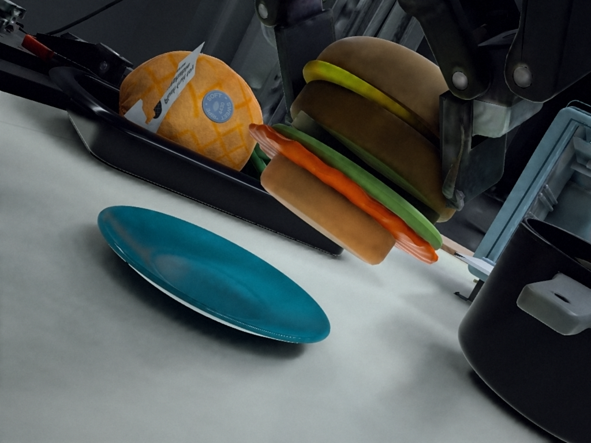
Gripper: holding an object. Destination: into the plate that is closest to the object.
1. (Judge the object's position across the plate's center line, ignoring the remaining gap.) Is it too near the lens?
Yes
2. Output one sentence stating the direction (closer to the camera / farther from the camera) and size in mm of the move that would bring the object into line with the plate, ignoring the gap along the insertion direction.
Move it 22 mm farther from the camera.
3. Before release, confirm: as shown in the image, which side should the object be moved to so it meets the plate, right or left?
Left
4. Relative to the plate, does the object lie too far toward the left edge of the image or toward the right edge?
It lies too far toward the right edge.
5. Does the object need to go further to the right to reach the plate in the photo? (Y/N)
N
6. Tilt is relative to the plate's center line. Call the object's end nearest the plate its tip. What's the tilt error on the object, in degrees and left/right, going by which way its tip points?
7° left
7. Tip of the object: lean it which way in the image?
Right
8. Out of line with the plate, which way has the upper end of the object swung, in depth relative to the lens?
Away from the lens
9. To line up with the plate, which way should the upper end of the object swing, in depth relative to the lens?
Toward the lens
